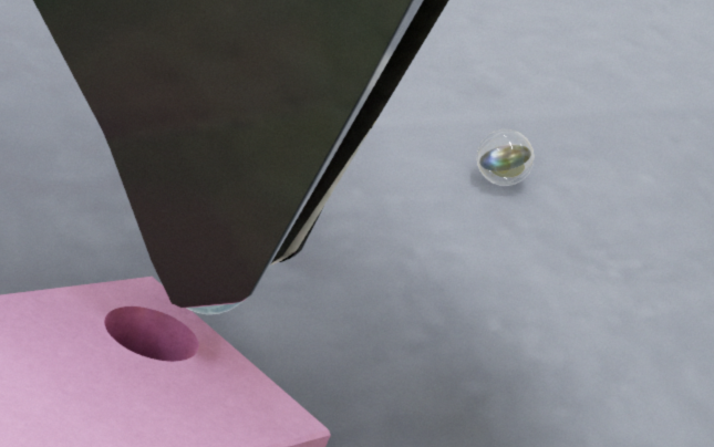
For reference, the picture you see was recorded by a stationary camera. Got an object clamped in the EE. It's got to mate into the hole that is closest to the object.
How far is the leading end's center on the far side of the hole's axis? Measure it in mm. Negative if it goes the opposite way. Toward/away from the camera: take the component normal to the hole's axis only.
4
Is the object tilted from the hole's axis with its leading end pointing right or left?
Right
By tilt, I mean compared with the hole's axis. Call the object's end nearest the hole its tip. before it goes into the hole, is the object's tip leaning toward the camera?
yes
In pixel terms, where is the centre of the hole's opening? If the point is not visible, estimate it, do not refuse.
(152, 333)
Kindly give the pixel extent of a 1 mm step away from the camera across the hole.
3.3
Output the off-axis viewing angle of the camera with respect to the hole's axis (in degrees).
61.3 degrees
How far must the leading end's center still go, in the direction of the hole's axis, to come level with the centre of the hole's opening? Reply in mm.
4 mm
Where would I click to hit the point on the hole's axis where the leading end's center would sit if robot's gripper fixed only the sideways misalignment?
(161, 308)
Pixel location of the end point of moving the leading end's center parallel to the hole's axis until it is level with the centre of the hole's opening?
(193, 333)
